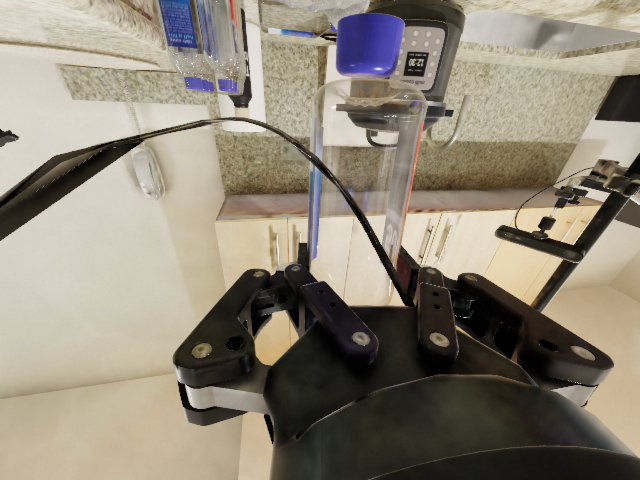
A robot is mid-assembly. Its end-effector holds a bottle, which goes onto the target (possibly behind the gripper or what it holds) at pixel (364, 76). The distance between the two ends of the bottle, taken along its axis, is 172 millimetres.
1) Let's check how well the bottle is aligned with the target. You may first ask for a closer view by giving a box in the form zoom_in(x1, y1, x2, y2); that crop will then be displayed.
zoom_in(270, 60, 440, 230)
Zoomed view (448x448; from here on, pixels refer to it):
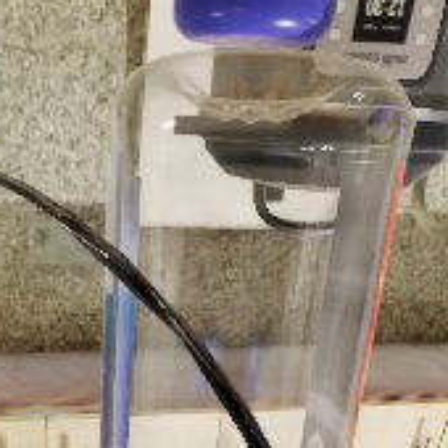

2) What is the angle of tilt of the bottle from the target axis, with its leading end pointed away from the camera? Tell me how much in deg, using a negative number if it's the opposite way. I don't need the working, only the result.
10
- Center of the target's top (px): (249, 43)
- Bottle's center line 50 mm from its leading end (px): (232, 315)
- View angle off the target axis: 85°
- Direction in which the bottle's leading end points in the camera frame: [0.05, -0.94, -0.35]
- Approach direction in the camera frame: [0.05, -0.86, -0.51]
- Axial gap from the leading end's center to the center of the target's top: 5.0 mm
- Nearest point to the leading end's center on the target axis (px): (245, 73)
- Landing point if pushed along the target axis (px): (260, 50)
